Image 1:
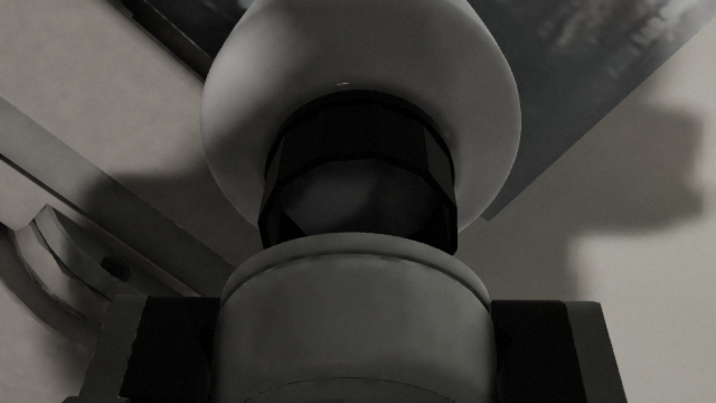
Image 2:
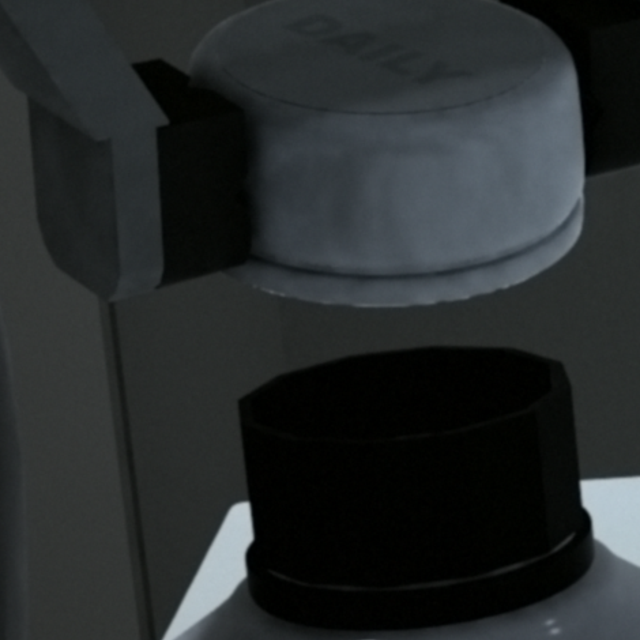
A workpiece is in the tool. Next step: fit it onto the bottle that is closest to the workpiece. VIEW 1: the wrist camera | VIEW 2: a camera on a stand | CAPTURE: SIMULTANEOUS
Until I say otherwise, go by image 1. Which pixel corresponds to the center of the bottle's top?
(359, 235)

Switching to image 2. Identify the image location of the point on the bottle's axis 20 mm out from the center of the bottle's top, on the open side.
(383, 202)

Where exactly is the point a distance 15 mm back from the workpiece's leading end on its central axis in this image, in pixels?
(382, 84)

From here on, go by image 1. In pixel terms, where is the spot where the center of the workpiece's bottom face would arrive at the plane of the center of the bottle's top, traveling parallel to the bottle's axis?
(356, 236)

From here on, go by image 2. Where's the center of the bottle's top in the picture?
(403, 392)

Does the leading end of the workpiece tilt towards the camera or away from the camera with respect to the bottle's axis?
away

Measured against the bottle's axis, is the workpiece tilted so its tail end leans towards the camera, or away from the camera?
towards

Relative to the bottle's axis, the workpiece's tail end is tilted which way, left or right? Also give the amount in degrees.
right, 5 degrees

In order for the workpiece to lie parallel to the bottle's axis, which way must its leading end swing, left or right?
right

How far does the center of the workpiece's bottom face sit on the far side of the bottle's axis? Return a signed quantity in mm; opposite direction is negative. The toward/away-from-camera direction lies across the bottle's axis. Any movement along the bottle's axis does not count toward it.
-0.3

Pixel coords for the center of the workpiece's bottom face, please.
(383, 221)

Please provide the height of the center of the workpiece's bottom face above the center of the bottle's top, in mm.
18.1 mm

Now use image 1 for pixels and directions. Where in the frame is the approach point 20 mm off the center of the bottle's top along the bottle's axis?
(357, 321)

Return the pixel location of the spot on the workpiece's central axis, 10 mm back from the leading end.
(354, 373)

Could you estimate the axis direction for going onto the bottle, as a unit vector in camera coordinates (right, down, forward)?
[0.01, -0.60, 0.80]

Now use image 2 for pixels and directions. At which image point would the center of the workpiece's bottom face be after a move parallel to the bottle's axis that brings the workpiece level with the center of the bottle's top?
(401, 393)

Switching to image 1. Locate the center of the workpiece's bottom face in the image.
(355, 312)
